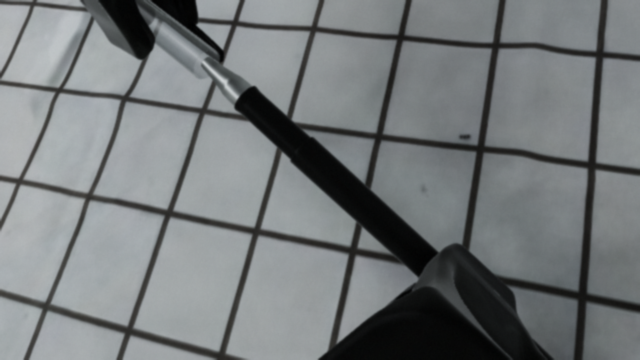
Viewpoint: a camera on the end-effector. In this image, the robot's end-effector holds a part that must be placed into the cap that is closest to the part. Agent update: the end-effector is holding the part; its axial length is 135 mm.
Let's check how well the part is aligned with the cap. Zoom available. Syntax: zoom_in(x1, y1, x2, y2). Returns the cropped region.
zoom_in(150, 10, 310, 170)
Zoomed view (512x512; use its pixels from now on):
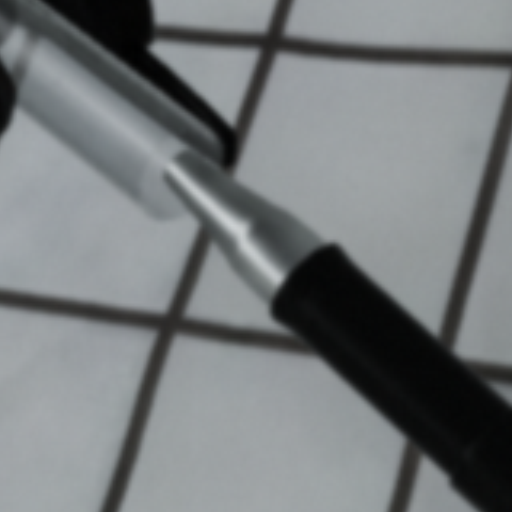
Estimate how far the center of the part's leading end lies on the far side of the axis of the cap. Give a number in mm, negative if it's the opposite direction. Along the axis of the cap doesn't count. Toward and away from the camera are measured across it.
-6.1
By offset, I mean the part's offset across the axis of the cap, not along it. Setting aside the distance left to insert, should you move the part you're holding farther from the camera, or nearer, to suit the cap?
Farther
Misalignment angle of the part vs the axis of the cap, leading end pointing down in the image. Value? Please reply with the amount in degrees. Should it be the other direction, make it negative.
-4
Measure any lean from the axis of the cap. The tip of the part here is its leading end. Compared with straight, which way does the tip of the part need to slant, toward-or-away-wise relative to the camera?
Away from the camera
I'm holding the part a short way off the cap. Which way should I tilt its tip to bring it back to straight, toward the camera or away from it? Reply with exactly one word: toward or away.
away
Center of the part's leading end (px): (175, 163)
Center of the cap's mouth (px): (181, 174)
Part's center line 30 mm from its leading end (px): (427, 392)
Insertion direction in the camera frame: [-0.72, -0.59, 0.37]
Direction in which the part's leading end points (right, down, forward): [-0.74, -0.67, 0.06]
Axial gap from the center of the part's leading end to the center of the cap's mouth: 4.0 mm
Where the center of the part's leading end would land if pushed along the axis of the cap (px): (147, 141)
